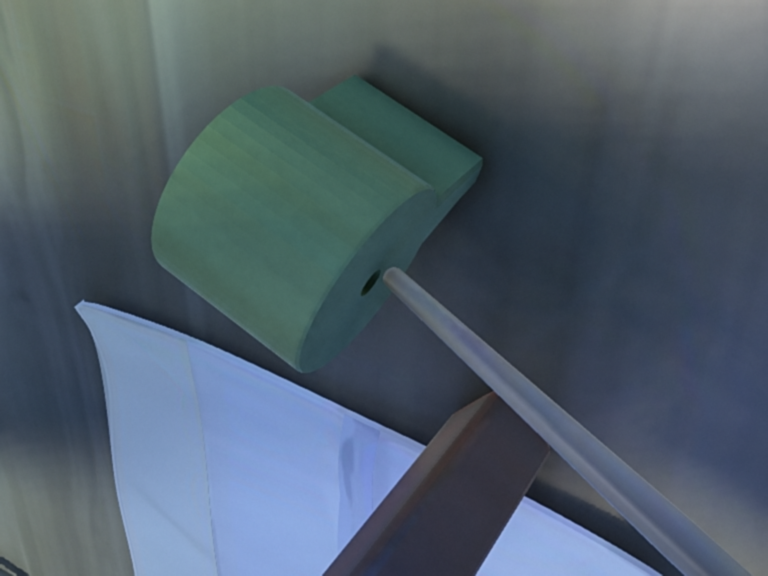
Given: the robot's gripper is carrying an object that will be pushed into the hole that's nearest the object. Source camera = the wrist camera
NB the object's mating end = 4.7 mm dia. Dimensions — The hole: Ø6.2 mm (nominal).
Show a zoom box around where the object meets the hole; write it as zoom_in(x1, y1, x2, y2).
zoom_in(310, 190, 510, 390)
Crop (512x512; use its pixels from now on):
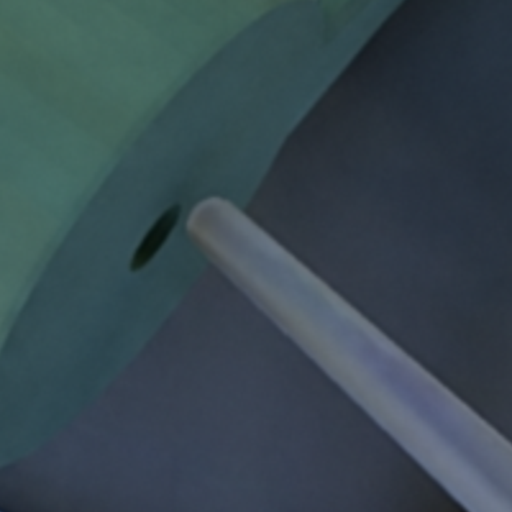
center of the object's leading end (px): (196,209)
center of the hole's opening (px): (155,237)
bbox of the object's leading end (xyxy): [176, 187, 216, 230]
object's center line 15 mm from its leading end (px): (343,343)
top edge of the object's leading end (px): (214,188)
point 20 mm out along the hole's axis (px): (374,396)
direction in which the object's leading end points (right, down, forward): [-0.69, -0.64, 0.35]
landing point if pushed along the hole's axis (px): (178,195)
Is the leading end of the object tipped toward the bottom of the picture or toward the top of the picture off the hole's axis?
up
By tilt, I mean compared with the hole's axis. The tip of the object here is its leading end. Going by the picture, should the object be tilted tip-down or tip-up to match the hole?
tip-down
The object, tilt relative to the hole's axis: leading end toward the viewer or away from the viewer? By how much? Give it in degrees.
8 degrees away
